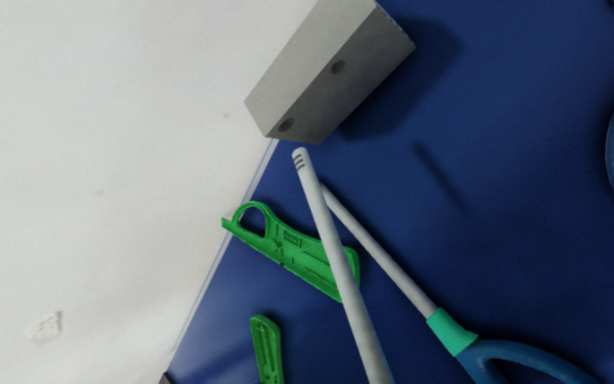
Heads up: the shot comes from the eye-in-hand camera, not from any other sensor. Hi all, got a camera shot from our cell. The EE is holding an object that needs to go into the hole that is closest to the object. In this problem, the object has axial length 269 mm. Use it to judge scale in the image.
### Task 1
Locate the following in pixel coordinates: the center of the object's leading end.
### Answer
(298, 150)
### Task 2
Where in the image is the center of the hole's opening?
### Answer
(286, 125)
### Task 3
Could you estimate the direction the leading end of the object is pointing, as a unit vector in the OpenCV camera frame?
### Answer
[-0.33, -0.86, 0.39]
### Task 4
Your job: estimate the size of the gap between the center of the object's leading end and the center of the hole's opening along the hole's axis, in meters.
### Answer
0.018 m
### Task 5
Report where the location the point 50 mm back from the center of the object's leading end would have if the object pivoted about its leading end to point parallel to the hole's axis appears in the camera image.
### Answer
(356, 244)
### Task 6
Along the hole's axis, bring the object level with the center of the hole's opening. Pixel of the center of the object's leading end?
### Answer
(280, 122)
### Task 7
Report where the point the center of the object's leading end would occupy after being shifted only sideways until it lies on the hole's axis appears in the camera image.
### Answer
(304, 153)
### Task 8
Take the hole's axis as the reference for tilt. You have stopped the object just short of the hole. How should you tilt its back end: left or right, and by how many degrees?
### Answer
Right, 9°
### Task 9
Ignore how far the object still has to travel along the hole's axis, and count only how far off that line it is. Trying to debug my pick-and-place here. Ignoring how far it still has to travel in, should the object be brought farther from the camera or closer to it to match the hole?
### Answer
Farther
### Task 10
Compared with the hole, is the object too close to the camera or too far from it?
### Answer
Too close
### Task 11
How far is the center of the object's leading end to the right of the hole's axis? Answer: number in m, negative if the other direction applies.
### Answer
-0.002
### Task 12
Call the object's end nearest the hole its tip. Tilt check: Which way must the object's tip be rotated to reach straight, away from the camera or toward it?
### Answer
The tip must be rotated 5° toward the camera.
